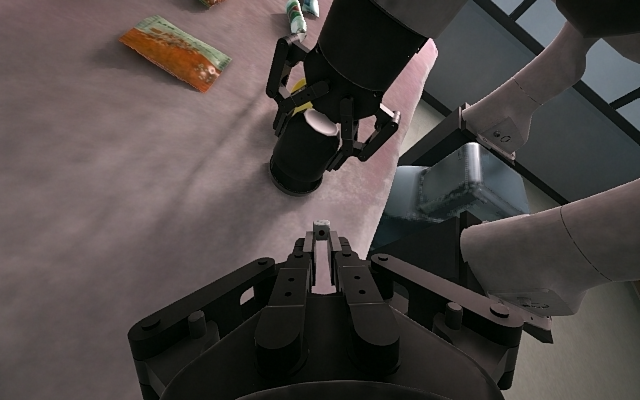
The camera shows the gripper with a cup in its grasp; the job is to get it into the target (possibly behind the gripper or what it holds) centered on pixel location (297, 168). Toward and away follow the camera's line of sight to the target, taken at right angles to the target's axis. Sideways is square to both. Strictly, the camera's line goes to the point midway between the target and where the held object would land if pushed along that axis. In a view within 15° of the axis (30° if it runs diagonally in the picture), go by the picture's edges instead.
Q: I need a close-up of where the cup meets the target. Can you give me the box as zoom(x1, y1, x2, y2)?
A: zoom(250, 100, 380, 230)
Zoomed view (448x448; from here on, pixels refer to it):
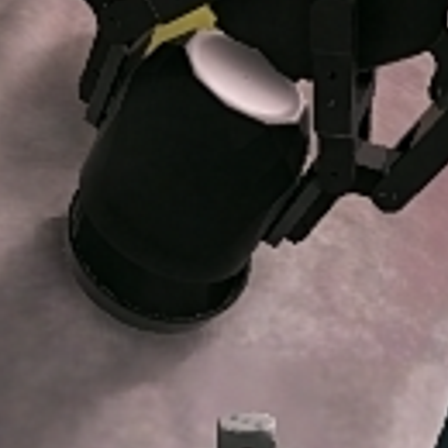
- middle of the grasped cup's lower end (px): (169, 208)
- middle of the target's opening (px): (163, 237)
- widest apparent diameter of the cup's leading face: 190 px
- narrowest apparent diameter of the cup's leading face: 120 px
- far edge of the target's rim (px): (195, 179)
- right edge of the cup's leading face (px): (249, 256)
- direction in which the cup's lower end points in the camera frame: [-0.46, 0.54, 0.71]
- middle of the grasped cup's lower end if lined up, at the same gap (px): (180, 207)
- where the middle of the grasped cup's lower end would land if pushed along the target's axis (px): (153, 238)
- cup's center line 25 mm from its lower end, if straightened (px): (191, 169)
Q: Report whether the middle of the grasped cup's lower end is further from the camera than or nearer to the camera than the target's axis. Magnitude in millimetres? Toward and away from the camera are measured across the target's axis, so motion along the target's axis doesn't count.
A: 3.3 mm nearer
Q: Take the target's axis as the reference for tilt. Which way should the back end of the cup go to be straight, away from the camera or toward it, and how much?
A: Toward the camera, 9 degrees.
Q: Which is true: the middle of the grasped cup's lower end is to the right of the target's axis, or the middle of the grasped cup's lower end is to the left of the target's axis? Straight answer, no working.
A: left
